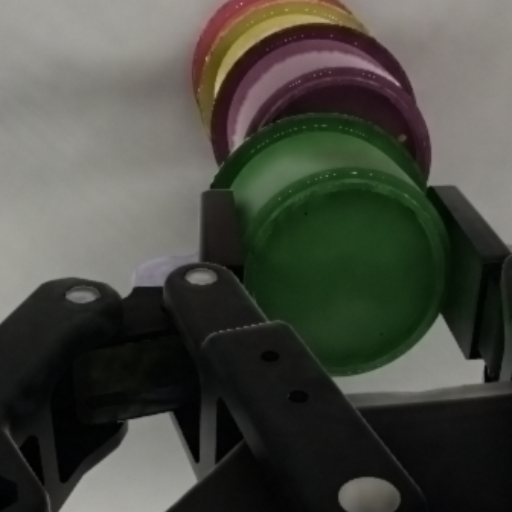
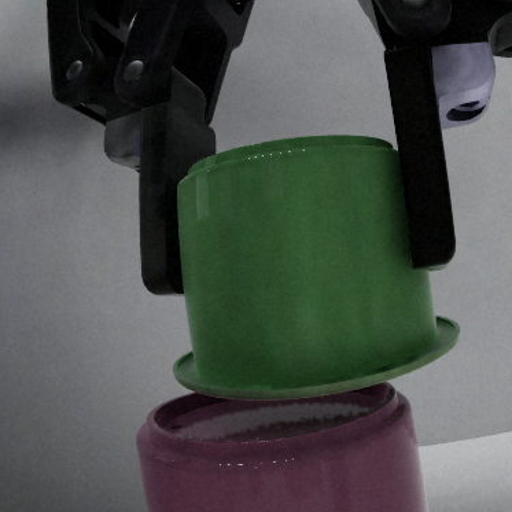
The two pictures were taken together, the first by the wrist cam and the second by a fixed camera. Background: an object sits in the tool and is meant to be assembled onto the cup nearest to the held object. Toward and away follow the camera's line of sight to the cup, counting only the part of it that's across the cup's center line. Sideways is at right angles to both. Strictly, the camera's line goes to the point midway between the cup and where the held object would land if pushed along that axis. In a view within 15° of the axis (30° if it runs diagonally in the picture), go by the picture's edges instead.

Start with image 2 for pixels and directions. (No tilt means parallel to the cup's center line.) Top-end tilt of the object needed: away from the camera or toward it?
The top end needs tilting 5° away from the camera.
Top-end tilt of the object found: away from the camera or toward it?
The top end is tilted 5° toward the camera.
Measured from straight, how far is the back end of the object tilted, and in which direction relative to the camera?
5°, toward the camera
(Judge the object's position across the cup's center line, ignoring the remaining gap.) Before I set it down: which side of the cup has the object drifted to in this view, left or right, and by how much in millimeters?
Right, 10 millimeters
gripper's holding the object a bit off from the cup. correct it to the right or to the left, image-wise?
to the left
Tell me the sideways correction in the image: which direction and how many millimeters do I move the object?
Left, 10 mm
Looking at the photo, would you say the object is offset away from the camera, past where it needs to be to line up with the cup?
Yes
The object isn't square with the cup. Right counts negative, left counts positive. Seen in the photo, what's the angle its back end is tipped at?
2°
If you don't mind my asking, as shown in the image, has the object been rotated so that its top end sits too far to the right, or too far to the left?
Its top end sits 2° too far to the left.
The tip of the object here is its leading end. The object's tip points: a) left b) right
b
